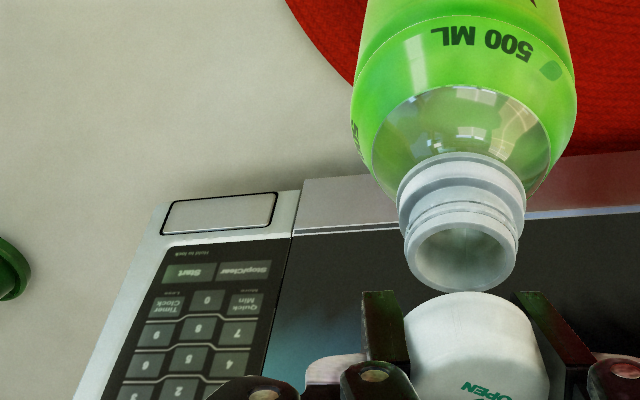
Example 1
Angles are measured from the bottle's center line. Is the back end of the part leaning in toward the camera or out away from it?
toward

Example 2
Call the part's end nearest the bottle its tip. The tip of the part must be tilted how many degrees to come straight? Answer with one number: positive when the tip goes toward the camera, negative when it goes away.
+7°

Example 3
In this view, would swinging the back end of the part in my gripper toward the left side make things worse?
No

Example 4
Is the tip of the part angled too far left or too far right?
Too far left

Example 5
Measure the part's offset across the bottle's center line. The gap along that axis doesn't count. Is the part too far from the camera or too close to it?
Too close to the camera, by 2.0 mm.

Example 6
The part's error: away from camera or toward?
Toward the camera.
